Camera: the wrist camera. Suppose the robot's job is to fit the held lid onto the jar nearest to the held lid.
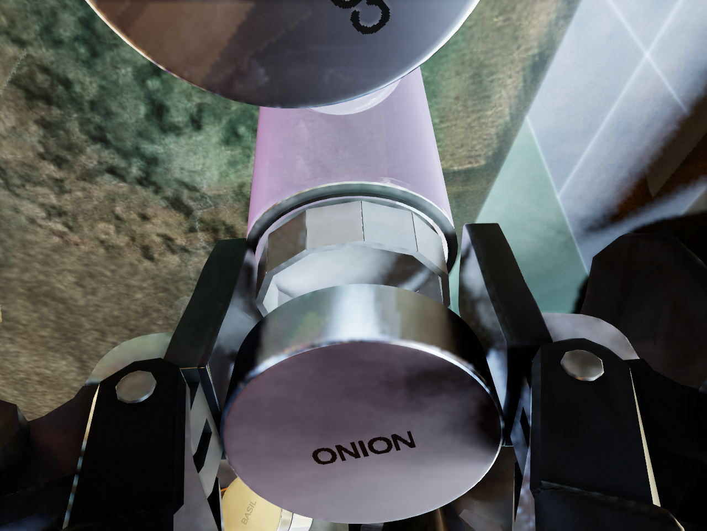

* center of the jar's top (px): [354, 303]
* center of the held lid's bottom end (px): [360, 385]
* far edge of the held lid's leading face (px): [364, 464]
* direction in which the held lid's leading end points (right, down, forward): [-0.01, -0.55, 0.83]
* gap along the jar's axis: 17.1 mm
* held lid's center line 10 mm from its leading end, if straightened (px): [363, 443]
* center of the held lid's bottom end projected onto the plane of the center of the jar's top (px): [355, 302]
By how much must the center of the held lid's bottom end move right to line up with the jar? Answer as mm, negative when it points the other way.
-0.4
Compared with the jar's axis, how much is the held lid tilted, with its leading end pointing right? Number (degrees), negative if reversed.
1.2
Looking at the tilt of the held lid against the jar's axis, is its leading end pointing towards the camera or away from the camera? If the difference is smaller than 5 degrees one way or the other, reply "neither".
away
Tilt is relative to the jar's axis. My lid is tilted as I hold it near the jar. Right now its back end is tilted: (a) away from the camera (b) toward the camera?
b
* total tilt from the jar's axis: 19.1 degrees
